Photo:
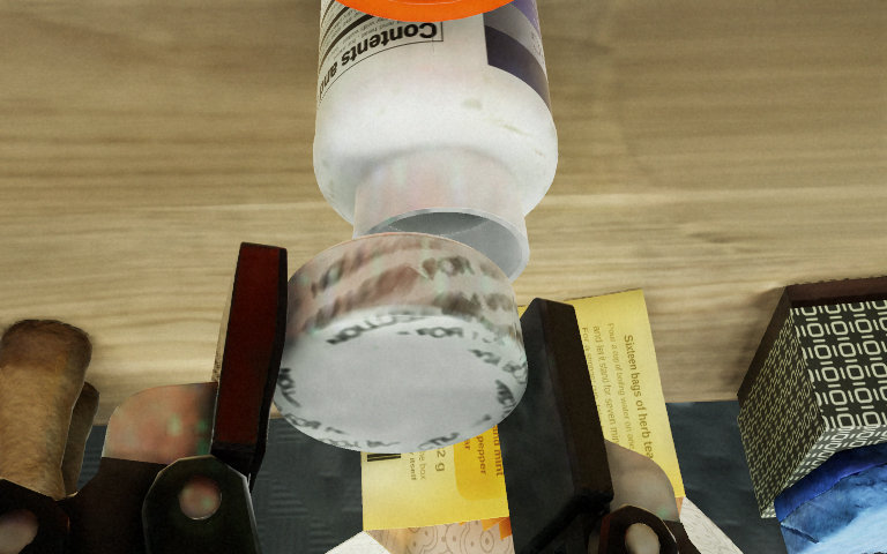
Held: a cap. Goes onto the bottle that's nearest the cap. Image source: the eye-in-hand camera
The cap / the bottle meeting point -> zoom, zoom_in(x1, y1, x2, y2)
zoom_in(120, 64, 610, 554)
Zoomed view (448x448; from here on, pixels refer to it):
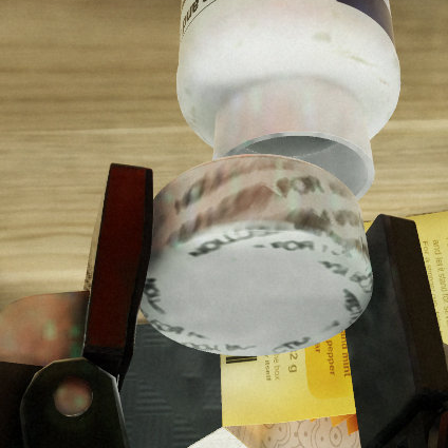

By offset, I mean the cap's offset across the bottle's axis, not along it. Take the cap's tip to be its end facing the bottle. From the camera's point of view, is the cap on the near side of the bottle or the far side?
The near side.

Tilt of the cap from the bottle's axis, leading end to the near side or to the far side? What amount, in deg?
far side, 9°
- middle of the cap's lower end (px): [255, 222]
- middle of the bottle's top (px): [293, 180]
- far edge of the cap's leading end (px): [259, 282]
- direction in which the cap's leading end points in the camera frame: [-0.06, -0.76, 0.65]
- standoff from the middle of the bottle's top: 10.5 mm
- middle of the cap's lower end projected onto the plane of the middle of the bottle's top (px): [254, 174]
